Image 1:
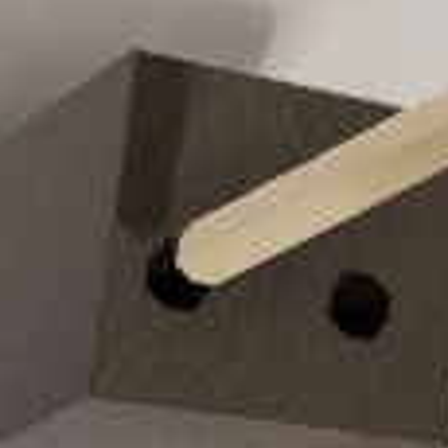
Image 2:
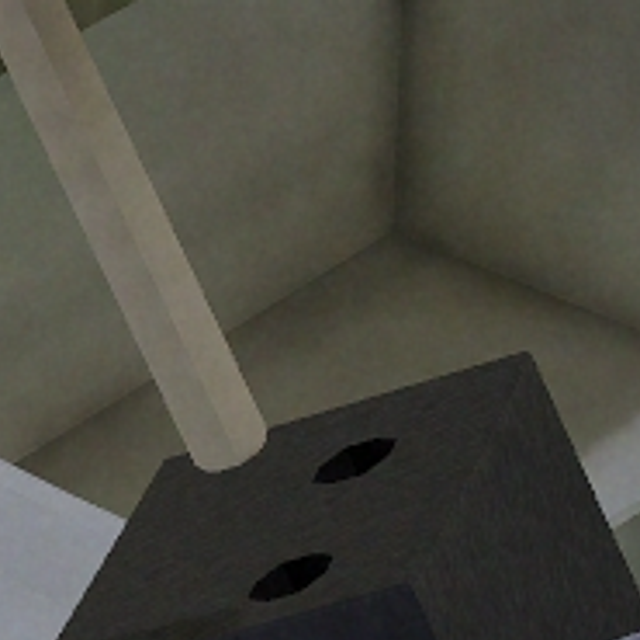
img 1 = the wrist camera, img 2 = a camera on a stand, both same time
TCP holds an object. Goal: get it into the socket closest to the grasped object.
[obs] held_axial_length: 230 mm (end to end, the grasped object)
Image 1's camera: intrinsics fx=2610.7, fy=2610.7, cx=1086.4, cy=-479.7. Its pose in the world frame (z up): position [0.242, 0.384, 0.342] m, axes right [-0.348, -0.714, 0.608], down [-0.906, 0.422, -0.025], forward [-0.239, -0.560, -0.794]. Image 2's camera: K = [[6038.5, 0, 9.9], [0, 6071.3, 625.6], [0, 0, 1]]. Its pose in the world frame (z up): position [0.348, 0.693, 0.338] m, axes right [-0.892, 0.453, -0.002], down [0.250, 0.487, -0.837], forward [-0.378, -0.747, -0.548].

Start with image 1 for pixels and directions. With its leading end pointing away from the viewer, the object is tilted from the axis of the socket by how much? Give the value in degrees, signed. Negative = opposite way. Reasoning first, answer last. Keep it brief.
Leading end at (198, 256)
30 mm back along its center line: (380, 162)
If it were straight, that would be at (359, 167)
The difference has a component of 21.9 px away from the viewer
At about 9.56 px/mm, that's 21.9 / 9.56 = 2.3 mm
Its tail end leans asin(2.3 / 30) = 4° that way, so its leading end points toward the viewer
Answer: -4
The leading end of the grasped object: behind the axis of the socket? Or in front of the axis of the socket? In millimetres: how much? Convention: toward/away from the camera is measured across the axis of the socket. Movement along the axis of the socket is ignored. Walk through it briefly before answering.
Image 1: leading end at (198, 256), socket at (180, 275)
Image 2: leading end at (236, 457), socket at (290, 577)
Let g be the gap along the axis, d the offset away from image 1's camera, and s the offset downward in image 1
s ≈ -0.7 mm
In image 1 it looks 2.2 mm out along the axis: 0.51 g + 0.86 d = 2.2
In image 2 it looks 10.5 mm out along the axis: 0.94 g + 0.35 d + 0.06 s = 10.5
Solving: g = 13.2 mm, d = -5.3 mm
Answer: In front, 5.3 mm
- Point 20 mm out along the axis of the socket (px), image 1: (279, 220)
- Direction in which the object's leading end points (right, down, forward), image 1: [-0.73, 0.44, 0.52]
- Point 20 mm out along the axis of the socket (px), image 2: (189, 366)
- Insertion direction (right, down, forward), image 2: [0.42, 0.84, 0.34]
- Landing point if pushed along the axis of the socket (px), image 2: (302, 596)
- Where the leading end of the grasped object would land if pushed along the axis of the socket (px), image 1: (134, 292)
